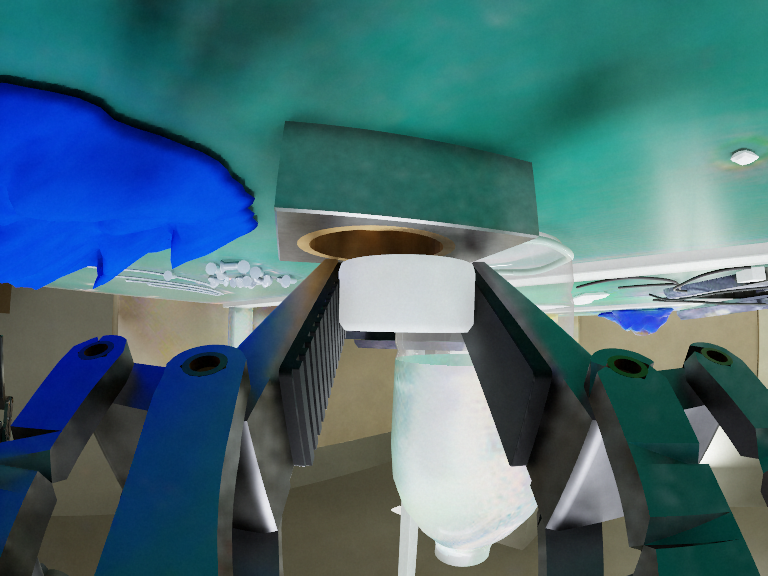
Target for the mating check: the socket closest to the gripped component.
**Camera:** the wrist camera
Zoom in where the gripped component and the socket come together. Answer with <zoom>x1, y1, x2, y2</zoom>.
<zoom>220, 100, 590, 470</zoom>
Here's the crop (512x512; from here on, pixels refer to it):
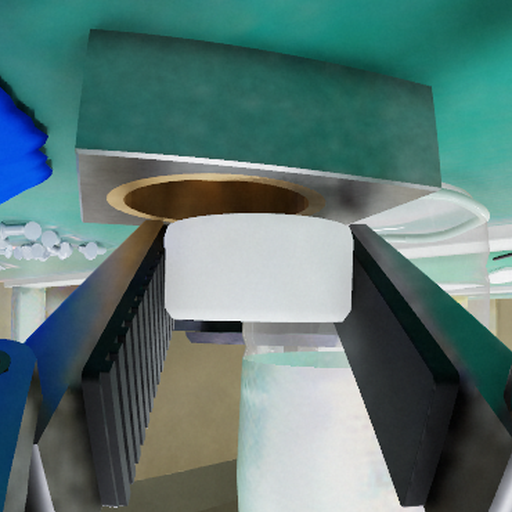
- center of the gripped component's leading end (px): (258, 231)
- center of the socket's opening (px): (216, 204)
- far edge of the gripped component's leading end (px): (255, 244)
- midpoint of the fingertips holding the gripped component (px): (255, 269)
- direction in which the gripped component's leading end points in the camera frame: [0.02, -0.99, 0.11]
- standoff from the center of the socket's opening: 5.7 mm
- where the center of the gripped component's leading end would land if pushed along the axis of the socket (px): (259, 202)
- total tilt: 1°
